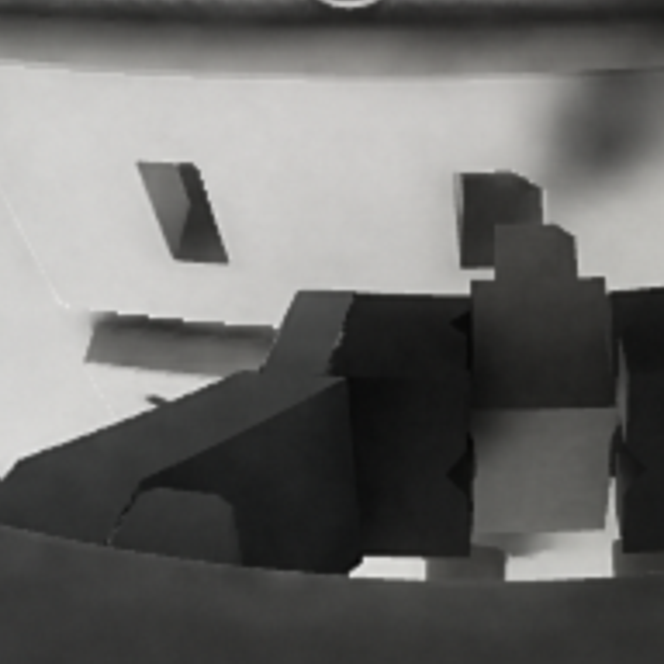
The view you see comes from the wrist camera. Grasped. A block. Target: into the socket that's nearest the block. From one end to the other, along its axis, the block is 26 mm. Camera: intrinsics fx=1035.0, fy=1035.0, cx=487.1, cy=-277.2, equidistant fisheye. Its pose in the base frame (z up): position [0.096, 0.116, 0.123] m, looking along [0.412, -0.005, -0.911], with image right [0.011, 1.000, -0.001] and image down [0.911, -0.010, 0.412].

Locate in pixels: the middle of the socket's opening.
[500, 223]
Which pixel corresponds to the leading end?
[534, 279]
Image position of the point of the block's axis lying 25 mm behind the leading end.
[540, 469]
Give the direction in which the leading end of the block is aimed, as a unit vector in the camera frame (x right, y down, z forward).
[0.01, -0.26, 0.97]
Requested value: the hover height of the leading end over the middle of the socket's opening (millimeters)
10.9 mm
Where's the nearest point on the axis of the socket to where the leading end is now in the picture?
[501, 299]
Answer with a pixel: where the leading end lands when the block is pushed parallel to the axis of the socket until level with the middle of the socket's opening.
[531, 202]
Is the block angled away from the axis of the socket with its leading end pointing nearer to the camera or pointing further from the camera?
further
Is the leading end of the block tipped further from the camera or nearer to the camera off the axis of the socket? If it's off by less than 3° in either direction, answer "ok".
further
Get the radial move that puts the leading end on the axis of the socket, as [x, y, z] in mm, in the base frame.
[4.0, -3.5, 0.0]
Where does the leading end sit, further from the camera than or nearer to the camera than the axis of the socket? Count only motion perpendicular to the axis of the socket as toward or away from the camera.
nearer
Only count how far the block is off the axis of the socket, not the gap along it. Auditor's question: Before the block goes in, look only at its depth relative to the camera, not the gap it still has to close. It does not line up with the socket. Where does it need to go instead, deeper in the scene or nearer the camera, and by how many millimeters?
Deeper in the scene, 3.9 mm
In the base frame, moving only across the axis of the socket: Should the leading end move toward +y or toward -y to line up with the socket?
-y
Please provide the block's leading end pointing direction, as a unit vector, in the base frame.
[0.16, 0.01, -0.99]
